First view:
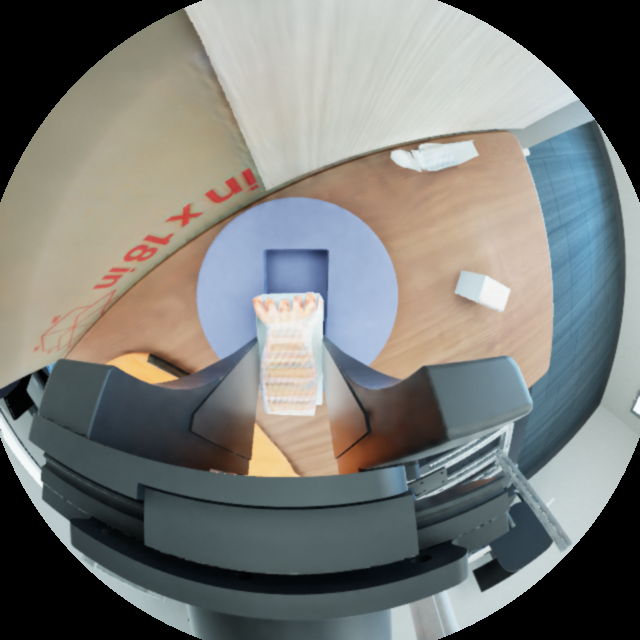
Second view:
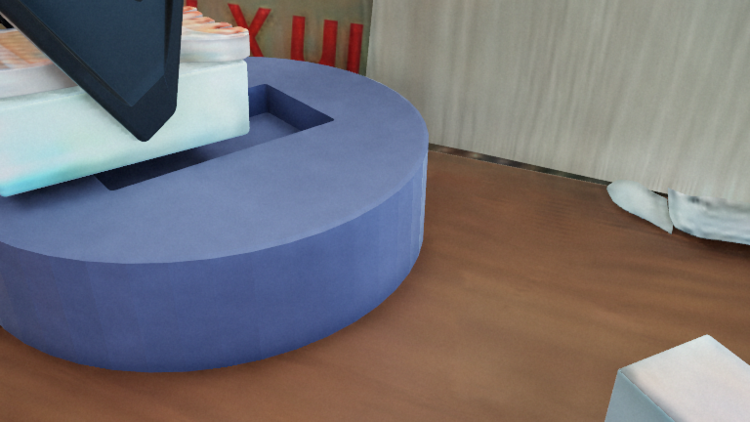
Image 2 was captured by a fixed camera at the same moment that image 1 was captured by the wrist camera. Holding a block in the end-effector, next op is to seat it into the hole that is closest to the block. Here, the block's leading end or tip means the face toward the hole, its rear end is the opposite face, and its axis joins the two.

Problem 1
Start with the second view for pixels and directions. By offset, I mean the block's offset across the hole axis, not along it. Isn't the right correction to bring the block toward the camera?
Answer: No

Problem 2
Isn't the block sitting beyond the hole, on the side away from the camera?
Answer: No

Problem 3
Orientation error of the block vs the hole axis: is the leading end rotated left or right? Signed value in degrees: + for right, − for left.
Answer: -3

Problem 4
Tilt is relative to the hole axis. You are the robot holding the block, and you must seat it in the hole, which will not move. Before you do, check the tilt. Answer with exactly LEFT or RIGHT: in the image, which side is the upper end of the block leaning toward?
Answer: RIGHT

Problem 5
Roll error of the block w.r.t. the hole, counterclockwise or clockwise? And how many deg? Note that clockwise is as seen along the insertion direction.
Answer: Counterclockwise, 1°

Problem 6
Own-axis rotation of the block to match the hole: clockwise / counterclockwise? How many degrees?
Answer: Clockwise, 1°

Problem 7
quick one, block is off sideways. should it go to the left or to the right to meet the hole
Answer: to the right
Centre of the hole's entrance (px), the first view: (295, 305)
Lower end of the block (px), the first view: (291, 344)
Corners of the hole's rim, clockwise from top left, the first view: (263, 249), (328, 249), (325, 356), (267, 356)
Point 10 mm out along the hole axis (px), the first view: (295, 309)
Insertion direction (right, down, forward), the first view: [-0.07, -0.30, 0.95]
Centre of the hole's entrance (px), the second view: (200, 128)
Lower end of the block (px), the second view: (111, 139)
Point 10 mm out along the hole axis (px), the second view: (196, 97)
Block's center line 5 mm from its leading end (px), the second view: (109, 122)
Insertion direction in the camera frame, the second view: [-0.01, 0.86, 0.52]
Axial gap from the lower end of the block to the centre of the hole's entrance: 0.30 cm
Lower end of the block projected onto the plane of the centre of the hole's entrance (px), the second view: (113, 149)
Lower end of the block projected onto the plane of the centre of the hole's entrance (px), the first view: (292, 342)
